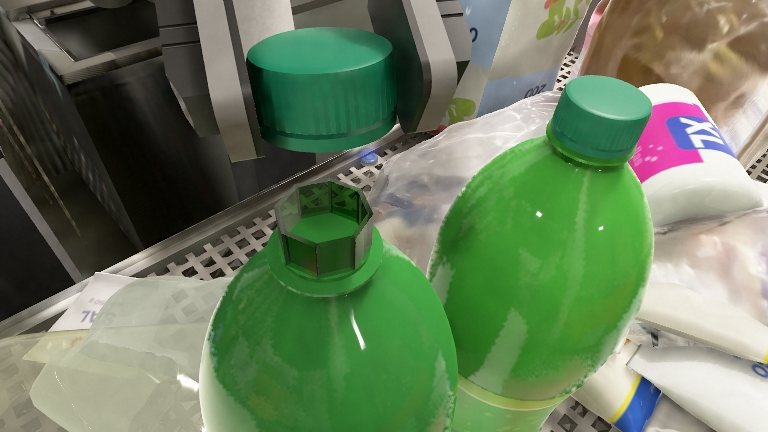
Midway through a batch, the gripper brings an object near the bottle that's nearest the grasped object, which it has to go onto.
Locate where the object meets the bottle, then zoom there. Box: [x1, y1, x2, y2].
[160, 0, 460, 300]
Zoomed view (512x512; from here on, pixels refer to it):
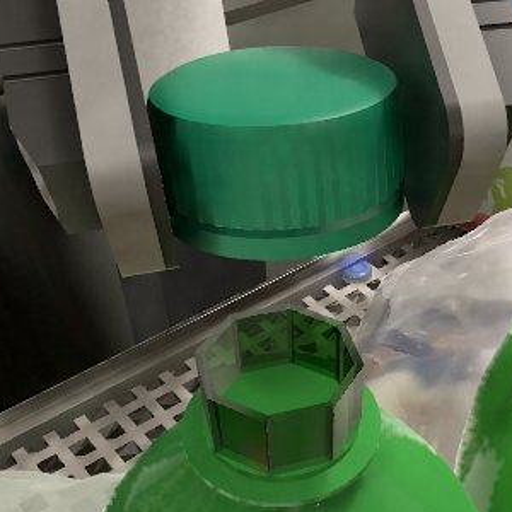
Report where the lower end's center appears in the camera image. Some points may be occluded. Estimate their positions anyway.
(285, 203)
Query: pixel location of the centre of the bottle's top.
(279, 358)
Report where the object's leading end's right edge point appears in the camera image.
(402, 195)
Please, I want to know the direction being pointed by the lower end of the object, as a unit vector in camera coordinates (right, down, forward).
[0.02, 0.80, 0.60]
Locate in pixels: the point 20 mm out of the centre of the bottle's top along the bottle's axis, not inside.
(274, 254)
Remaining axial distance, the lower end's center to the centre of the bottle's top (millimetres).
26.6 mm
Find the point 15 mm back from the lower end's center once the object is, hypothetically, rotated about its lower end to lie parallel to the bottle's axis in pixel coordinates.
(281, 96)
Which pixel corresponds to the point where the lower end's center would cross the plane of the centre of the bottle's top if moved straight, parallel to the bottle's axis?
(291, 347)
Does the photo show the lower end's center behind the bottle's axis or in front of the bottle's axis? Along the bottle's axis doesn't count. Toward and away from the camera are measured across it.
Behind
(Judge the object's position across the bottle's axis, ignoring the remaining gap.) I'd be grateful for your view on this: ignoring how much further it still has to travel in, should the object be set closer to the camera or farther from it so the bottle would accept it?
closer
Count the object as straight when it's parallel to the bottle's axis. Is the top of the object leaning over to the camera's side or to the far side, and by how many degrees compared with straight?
To the far side, 9 degrees.
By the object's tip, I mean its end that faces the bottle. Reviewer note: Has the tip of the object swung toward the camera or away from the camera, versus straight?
The tip has swung 9° toward the camera.
